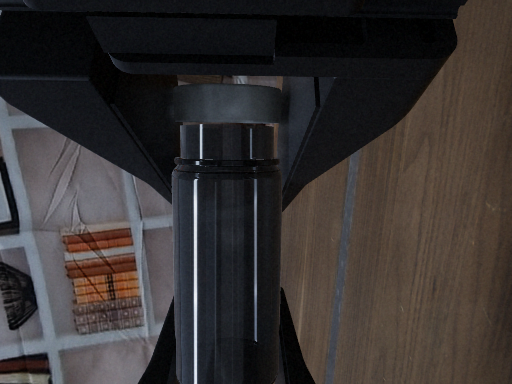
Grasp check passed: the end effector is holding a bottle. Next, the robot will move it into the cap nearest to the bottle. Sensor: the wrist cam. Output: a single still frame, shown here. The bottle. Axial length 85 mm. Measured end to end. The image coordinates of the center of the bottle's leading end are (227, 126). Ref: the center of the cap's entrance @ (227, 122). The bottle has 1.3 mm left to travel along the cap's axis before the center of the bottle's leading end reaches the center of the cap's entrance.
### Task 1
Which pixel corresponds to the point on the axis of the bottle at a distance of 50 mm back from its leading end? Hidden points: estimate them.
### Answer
(227, 274)

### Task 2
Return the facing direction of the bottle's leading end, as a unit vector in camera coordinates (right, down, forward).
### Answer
[0.01, -0.99, -0.13]

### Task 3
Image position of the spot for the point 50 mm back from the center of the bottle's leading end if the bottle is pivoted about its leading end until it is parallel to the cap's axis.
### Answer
(227, 271)

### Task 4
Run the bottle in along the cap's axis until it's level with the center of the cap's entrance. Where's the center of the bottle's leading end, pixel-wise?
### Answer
(227, 122)

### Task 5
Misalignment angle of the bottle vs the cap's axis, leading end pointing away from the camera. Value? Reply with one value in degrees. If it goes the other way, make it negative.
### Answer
3

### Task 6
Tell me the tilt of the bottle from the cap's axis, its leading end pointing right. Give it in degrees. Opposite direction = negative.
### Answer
0
